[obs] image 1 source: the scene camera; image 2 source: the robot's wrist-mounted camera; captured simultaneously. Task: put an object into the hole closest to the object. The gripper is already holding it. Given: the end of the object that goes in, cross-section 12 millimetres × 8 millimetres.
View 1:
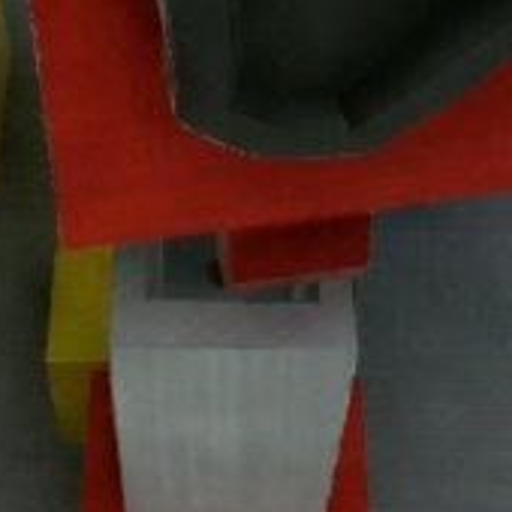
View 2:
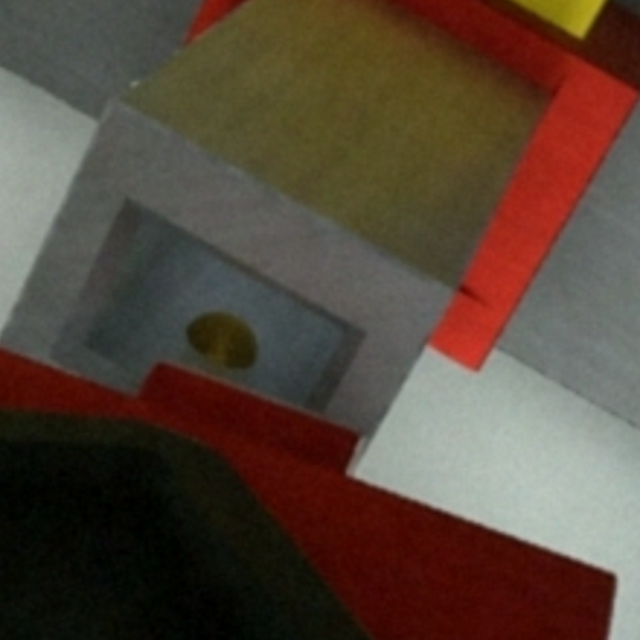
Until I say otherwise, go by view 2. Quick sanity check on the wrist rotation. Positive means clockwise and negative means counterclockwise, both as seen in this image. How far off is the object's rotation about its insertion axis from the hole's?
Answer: -11°

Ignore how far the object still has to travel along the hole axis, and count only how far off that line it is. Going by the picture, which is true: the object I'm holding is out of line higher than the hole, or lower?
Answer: lower

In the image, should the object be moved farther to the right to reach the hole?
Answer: No

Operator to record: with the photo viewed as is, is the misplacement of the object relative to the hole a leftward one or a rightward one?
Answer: Rightward

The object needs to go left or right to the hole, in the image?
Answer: Left
